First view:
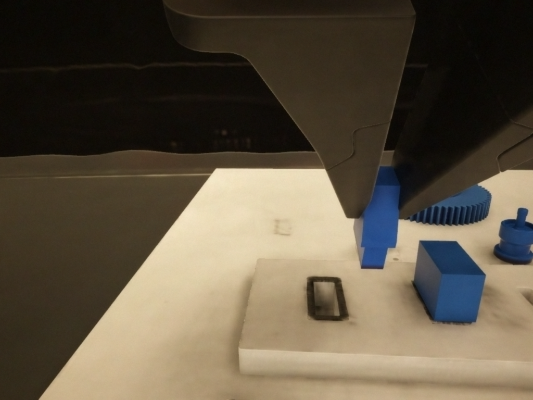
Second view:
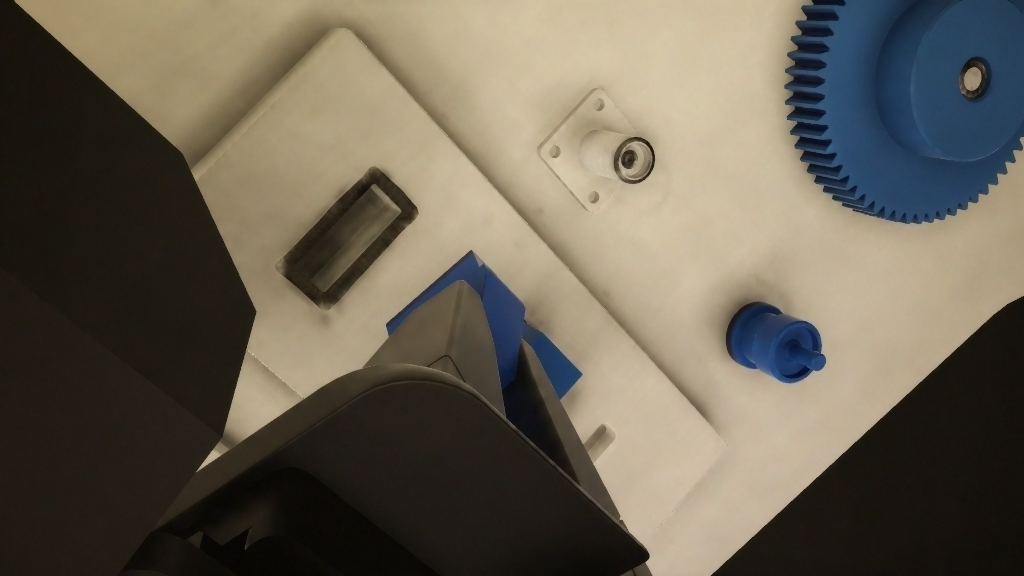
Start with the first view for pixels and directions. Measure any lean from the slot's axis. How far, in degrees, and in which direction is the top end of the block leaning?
3° to the right
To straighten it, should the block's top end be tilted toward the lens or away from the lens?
Away from the lens, 16 degrees.
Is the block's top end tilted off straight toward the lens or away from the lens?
Toward the lens, 16 degrees.
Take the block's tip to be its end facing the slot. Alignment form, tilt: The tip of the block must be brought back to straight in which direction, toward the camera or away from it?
The tip must be brought back 16° toward the camera.
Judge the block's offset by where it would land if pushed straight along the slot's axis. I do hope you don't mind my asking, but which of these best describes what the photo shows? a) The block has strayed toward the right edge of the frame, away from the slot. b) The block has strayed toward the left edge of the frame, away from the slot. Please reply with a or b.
a
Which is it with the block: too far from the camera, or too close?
Too far from the camera, 4.0 mm.
